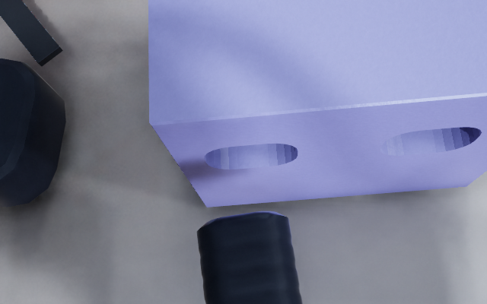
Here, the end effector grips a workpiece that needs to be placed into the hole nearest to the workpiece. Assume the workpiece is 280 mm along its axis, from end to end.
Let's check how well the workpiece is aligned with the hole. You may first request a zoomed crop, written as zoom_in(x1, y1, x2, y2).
zoom_in(130, 24, 410, 304)
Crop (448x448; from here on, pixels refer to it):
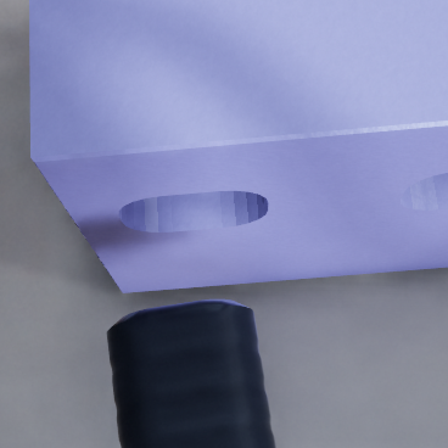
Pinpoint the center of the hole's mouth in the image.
(194, 213)
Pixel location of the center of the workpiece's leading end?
(179, 316)
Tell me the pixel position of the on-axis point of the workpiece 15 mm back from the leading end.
(190, 392)
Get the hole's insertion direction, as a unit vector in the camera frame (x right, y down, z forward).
[-0.06, -0.95, 0.32]
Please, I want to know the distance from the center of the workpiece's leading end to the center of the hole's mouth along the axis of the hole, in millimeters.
20 mm
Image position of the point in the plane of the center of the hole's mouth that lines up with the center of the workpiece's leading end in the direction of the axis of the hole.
(173, 219)
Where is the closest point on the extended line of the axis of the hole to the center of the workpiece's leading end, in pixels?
(201, 312)
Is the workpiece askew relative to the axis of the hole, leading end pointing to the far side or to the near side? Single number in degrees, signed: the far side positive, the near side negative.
4
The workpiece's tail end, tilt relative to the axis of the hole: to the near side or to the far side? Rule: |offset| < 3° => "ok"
near side
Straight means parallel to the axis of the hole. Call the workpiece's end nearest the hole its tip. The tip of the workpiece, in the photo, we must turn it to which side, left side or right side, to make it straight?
right
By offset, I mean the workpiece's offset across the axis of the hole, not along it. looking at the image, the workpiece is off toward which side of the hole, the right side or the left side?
the left side
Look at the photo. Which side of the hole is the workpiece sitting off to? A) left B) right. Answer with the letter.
A
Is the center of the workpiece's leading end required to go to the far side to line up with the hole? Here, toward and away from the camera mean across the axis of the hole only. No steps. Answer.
no
